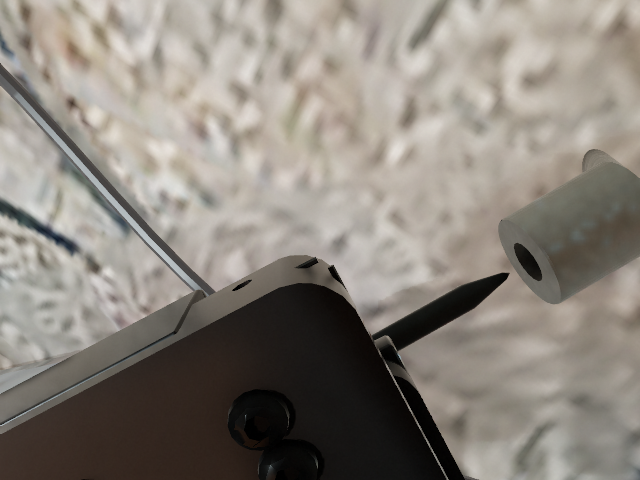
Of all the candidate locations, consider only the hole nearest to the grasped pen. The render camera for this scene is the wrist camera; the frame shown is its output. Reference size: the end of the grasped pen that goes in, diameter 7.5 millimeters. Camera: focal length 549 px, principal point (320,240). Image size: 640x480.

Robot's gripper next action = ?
Shift the grasped pen 3 mm closer to the camera. Then guide it straight in.
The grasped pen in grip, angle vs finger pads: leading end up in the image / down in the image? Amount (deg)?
0 deg
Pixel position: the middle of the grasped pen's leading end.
(510,272)
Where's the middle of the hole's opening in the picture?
(527,261)
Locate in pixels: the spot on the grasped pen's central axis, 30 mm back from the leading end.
(418,324)
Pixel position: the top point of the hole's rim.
(515,243)
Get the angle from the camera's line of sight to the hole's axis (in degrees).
71 deg
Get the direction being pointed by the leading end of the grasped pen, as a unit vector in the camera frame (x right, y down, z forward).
[0.87, -0.48, 0.03]
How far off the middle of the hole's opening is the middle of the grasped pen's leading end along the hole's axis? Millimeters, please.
5 mm
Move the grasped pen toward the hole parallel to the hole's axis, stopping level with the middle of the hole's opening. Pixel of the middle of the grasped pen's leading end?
(524,264)
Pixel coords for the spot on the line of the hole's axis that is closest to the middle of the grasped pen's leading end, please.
(512,270)
